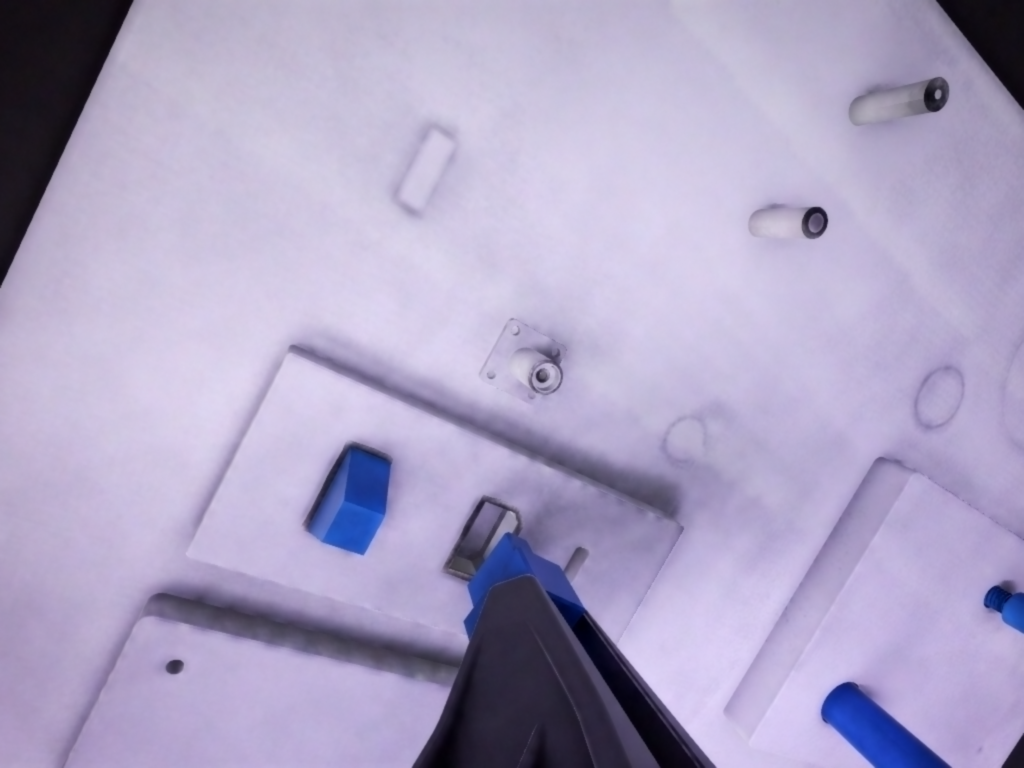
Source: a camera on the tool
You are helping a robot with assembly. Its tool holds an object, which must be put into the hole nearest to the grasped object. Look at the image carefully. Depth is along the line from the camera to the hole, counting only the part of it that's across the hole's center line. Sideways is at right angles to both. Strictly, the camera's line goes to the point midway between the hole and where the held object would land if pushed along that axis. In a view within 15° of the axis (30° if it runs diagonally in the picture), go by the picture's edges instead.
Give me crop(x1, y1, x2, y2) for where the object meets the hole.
crop(410, 450, 580, 620)
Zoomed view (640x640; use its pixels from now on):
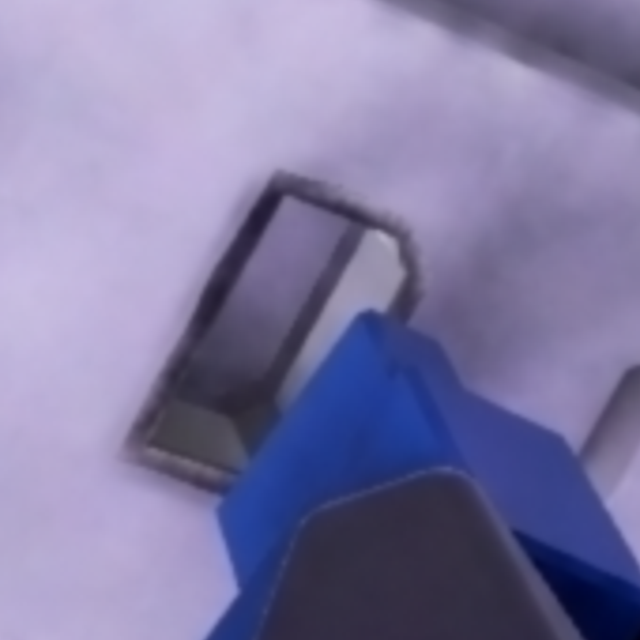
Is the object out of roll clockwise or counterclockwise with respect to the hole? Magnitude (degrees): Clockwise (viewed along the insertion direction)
Clockwise, 5.2 degrees
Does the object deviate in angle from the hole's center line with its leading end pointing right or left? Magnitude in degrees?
Right, 3.5 degrees
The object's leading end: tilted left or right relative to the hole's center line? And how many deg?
Right, 3.5 degrees
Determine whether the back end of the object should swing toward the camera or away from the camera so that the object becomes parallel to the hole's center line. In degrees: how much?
Toward, 1.4 degrees
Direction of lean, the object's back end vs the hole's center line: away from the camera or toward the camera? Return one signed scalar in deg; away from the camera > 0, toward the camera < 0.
1.4
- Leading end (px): [337, 435]
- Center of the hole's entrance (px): [287, 346]
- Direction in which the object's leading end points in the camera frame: [-0.27, -0.30, 0.92]
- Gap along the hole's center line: 11 mm
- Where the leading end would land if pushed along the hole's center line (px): [289, 346]
